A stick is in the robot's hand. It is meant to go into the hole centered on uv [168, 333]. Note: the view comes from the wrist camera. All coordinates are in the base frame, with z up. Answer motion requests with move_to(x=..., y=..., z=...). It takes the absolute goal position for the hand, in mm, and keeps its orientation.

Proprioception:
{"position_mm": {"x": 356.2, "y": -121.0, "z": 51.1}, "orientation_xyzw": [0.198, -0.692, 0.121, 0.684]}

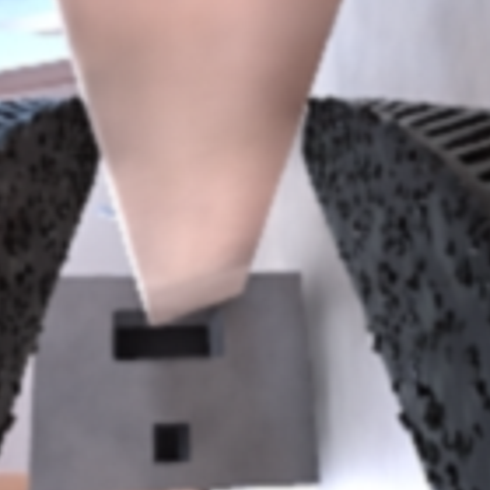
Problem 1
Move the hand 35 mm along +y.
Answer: move_to(x=356.2, y=-86.0, z=51.1)
